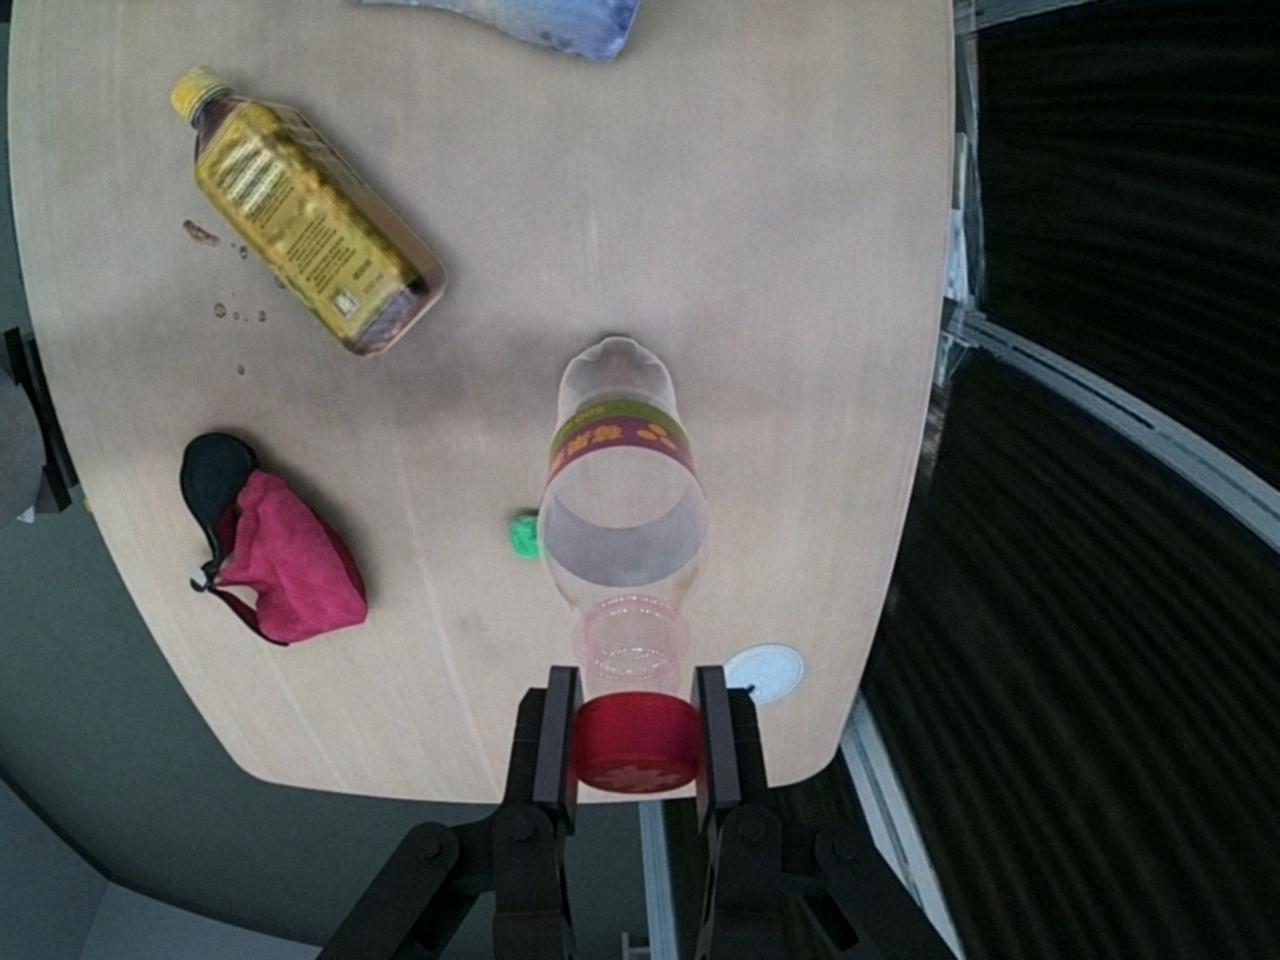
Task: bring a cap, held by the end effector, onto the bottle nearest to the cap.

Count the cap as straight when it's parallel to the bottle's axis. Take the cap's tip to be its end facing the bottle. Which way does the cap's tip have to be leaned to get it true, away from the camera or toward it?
Away
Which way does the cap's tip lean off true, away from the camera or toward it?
Toward
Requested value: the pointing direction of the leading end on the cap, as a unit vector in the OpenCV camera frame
[0.00, -0.68, 0.73]
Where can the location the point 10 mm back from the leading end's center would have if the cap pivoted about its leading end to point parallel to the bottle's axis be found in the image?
(639, 749)
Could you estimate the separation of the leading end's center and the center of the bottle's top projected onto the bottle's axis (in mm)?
11.4
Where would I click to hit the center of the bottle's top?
(633, 682)
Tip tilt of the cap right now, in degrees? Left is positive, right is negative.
-4°
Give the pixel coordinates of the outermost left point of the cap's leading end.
(576, 716)
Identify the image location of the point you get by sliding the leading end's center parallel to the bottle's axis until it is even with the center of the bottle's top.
(634, 683)
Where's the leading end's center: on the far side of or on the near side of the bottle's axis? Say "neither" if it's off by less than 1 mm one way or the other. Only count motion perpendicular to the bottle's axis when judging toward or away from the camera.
neither
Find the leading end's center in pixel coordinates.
(636, 717)
